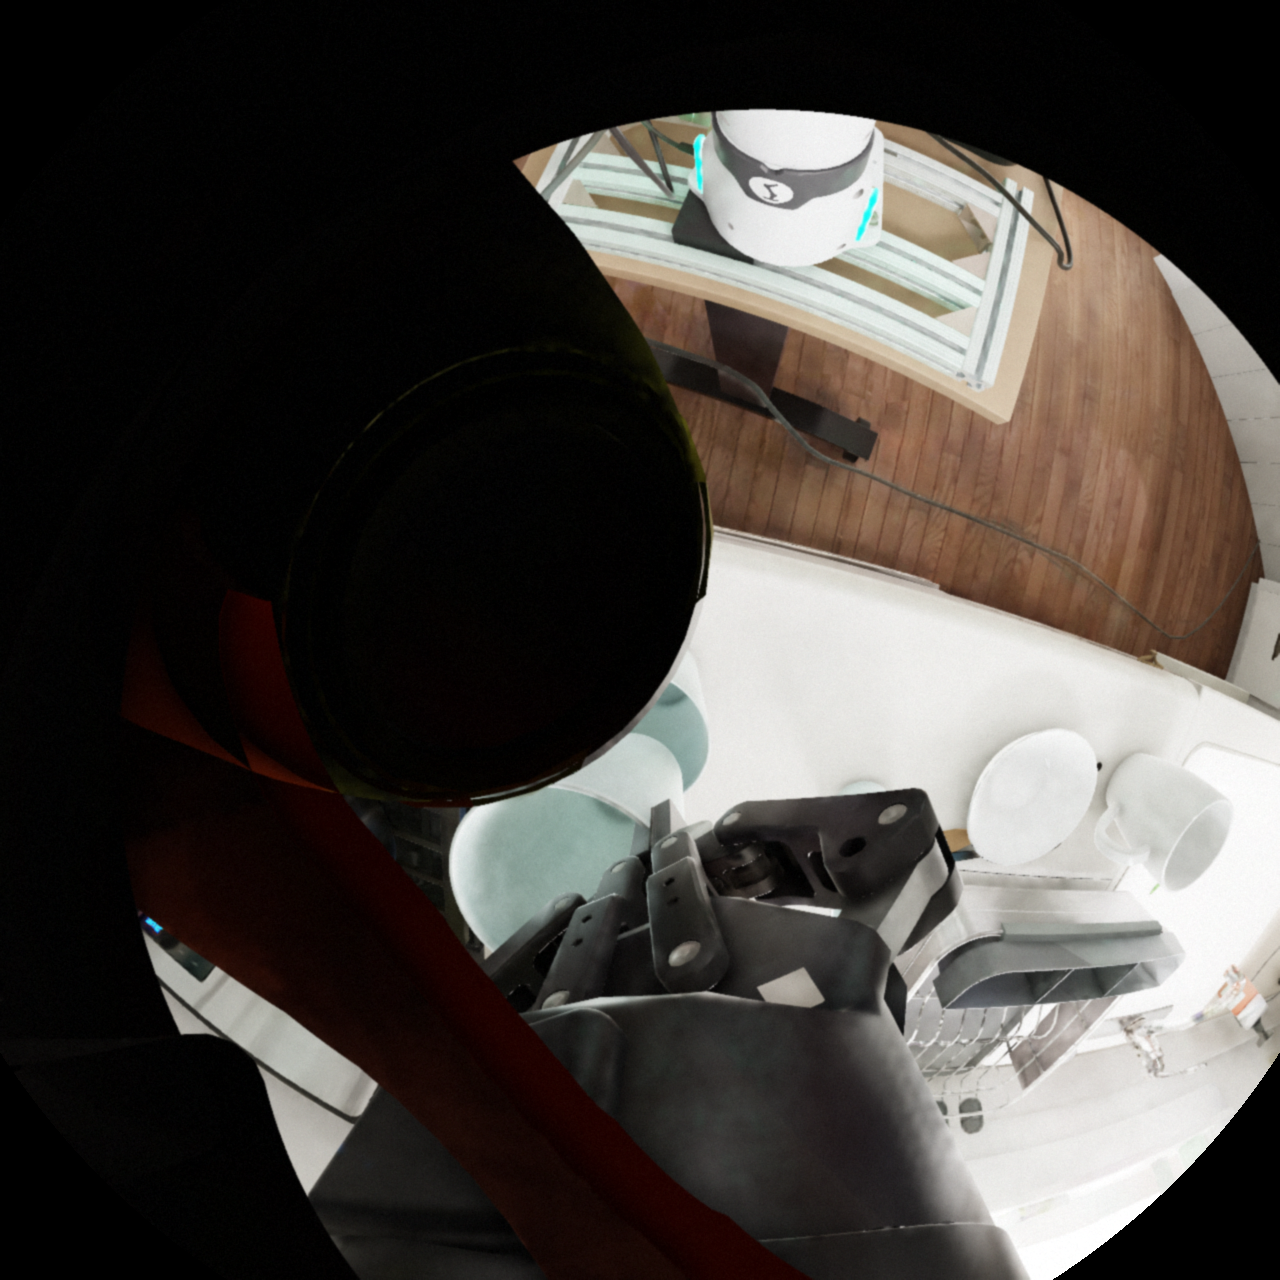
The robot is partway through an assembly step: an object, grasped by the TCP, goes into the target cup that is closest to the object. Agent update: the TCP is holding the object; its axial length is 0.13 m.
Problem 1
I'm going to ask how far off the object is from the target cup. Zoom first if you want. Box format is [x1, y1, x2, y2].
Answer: [410, 610, 840, 1040]
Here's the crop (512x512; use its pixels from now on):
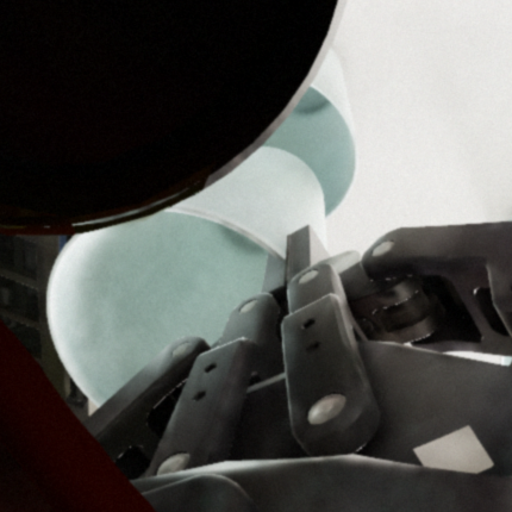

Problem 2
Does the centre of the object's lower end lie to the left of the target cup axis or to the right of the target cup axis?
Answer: Right

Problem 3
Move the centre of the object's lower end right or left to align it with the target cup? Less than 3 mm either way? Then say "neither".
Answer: Left

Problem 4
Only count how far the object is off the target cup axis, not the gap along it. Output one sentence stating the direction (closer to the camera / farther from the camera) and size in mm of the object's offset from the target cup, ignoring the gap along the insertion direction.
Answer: The object is 18.3 mm farther from the camera.

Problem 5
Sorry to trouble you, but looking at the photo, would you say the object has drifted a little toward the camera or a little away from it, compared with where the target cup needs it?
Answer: away

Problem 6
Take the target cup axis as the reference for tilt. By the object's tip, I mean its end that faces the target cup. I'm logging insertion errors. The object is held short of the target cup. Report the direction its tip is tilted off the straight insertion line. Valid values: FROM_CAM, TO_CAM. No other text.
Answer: FROM_CAM

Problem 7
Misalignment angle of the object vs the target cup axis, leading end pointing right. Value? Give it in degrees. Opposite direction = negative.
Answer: +4.2

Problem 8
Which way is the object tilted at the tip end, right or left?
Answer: Right

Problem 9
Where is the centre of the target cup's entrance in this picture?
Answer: (265, 156)

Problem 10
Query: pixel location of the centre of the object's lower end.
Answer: (266, 201)

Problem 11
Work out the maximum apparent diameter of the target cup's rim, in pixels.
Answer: 177

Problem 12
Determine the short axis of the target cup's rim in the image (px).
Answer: 156

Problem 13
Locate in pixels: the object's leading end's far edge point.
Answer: (246, 248)

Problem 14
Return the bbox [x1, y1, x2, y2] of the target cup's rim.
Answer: [179, 72, 354, 231]

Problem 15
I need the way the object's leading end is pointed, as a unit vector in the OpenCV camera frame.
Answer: [0.18, -0.08, 0.98]

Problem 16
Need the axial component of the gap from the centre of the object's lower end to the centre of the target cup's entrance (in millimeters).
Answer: 8.0

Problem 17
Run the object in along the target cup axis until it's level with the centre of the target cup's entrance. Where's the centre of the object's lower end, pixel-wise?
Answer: (269, 193)

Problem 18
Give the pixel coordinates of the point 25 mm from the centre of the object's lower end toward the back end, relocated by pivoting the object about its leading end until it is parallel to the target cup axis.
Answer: (256, 228)
